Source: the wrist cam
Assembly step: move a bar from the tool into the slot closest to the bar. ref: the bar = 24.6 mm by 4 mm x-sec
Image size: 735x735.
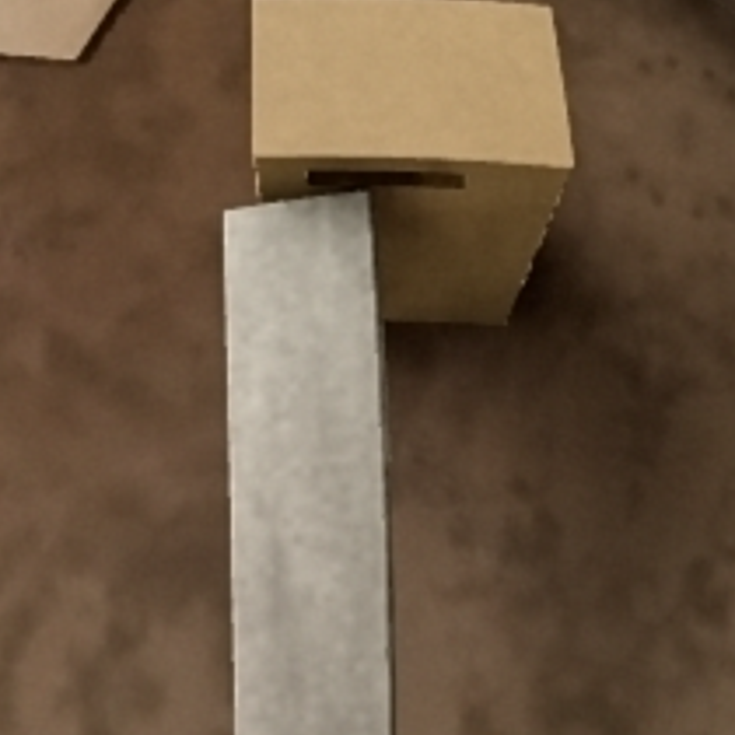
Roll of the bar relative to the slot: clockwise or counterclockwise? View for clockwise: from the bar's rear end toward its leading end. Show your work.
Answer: Across its leading end, its midline runs from (226, 214) to (373, 193)
Matched to the slot, that would run from (222, 206) to (375, 202)
So it's rolled about 15° counterclockwise
Answer: Counterclockwise
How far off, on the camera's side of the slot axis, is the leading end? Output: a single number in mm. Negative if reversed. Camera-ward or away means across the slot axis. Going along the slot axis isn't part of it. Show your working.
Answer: Leading end at (298, 203), slot at (387, 178)
Gap along the axis ≈ 1.6 mm
Pushed straight in, it lands at (298, 195)
Its miss has a component of 16.3 px away from the camera
Scale that way ≈ 3.09 px/mm
Offset = 16.3 / 3.09 = 5.3 mm
Answer: -5.3
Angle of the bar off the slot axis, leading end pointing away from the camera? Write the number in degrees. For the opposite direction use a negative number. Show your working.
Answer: If it were straight, the bar would be seen about 60° from end-on
It's seen about 63° from end-on
Its rear end leans 63 - 60 = 3° away from the camera, so its leading end points towards the camera
Answer: -3
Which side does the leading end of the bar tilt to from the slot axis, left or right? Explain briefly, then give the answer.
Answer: Leading end at (298, 203)
50 mm back along its center line: (309, 496)
If it were straight, that would be at (300, 492)
The difference has a component of 8.9 px right
At about 6.65 px/mm, that's 8.9 / 6.65 = 1.3 mm
Its rear end leans asin(1.3 / 50) = 1° that way, so its leading end points left
Answer: Left
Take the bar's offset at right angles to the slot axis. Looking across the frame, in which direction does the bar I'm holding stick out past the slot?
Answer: To the left.
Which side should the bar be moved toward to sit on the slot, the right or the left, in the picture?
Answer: right
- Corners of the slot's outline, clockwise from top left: (306, 170), (470, 174), (466, 189), (306, 185)
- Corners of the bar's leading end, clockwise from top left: (222, 209), (370, 188), (376, 198), (230, 219)
